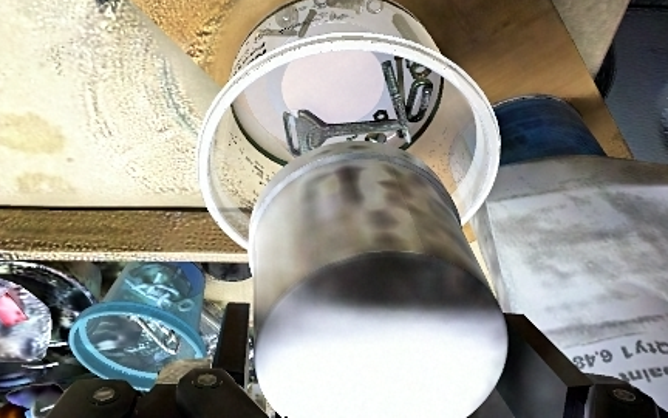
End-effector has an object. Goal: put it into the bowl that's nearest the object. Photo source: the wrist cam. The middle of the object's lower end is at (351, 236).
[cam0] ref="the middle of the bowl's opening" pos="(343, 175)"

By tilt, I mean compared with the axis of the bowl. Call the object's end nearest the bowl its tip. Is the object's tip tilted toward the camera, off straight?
No.
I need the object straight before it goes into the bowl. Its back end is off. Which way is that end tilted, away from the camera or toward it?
Toward the camera.
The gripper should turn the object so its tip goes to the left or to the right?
So the tip goes to the right.
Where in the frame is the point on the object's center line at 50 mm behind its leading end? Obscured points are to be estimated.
(376, 335)
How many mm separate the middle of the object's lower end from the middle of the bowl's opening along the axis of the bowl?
31.6 mm
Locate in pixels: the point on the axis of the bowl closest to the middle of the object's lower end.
(351, 237)
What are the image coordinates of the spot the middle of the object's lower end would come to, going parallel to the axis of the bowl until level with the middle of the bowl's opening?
(344, 175)
